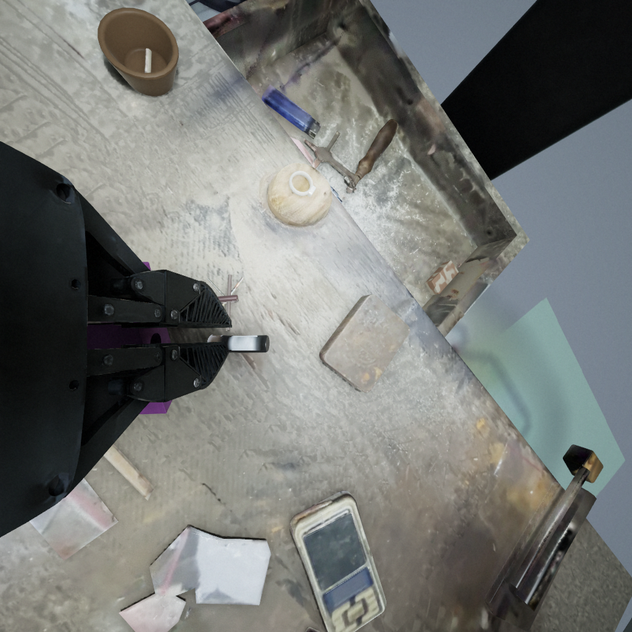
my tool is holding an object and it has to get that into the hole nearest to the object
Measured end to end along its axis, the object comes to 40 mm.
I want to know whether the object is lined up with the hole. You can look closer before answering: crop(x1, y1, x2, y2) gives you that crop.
crop(120, 240, 300, 420)
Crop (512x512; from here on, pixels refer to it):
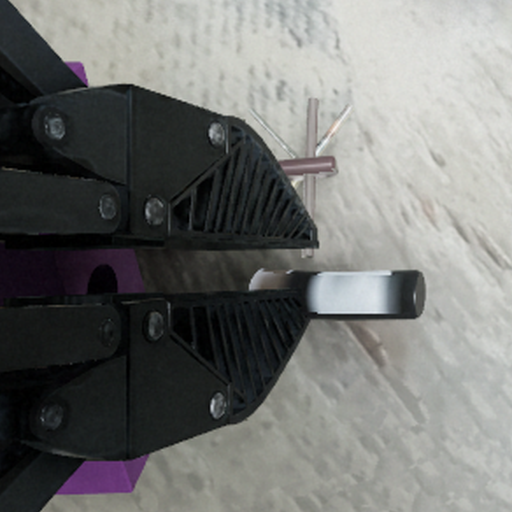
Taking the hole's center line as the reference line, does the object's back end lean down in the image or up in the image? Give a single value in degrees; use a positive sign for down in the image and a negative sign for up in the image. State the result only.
1
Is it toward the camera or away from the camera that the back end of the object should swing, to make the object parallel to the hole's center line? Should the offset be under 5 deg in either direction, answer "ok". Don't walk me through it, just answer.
away
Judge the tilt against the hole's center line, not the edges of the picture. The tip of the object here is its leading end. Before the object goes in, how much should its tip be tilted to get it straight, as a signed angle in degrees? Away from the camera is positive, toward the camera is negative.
-15°
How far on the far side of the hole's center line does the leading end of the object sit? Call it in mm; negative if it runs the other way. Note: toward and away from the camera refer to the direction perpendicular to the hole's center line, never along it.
6.0
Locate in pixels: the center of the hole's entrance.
(103, 293)
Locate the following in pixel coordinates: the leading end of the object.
(258, 292)
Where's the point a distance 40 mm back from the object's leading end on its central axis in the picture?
(420, 294)
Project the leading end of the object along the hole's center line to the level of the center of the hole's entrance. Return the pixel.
(115, 294)
